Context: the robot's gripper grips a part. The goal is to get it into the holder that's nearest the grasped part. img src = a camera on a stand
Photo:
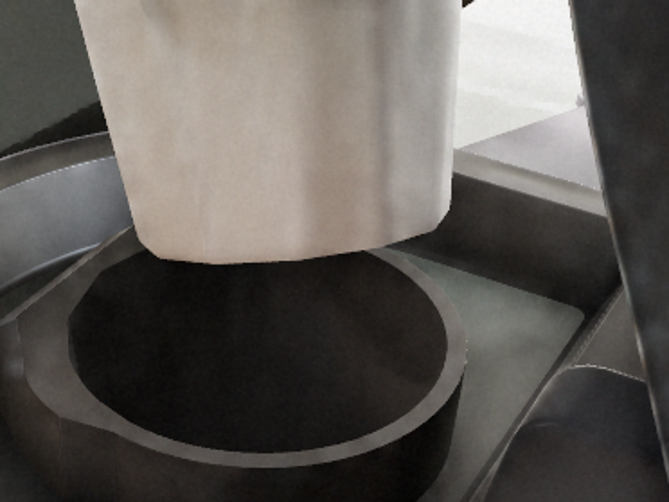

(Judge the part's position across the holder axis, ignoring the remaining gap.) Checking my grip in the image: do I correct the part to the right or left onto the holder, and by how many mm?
Left, 3.9 mm
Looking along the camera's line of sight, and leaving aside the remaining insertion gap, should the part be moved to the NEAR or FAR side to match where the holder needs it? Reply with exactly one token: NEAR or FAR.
NEAR
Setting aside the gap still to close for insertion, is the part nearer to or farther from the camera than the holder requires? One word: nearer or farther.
farther
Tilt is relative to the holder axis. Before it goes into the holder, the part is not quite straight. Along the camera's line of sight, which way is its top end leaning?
Away from the camera
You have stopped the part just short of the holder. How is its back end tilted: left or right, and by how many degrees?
Left, 8°
